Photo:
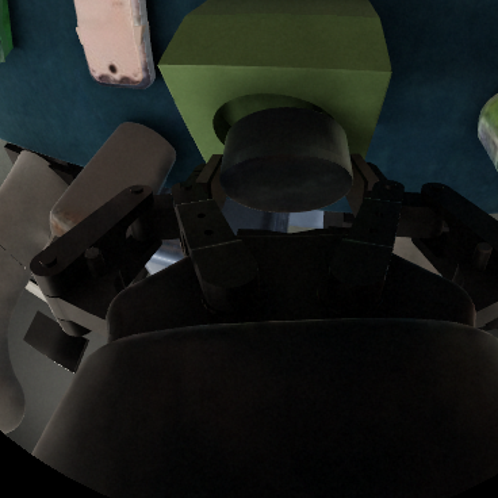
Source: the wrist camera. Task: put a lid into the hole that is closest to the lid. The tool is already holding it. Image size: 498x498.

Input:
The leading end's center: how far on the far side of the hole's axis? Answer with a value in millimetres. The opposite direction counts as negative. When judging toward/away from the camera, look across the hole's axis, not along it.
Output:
-1.2

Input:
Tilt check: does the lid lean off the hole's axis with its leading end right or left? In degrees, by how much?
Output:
6 degrees left

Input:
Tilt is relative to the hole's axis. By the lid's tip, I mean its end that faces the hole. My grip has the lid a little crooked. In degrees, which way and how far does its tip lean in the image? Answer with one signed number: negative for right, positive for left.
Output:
6°

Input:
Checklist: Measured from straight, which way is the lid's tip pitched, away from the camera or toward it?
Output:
The tip is pitched 3° away from the camera.

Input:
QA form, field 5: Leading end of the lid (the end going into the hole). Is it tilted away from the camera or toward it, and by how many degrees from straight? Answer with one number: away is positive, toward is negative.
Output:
3°

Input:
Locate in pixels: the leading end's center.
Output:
(286, 146)

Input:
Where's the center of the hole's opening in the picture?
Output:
(276, 136)

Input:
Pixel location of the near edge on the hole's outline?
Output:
(280, 93)

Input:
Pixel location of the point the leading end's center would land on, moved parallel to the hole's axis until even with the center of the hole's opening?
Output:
(287, 136)
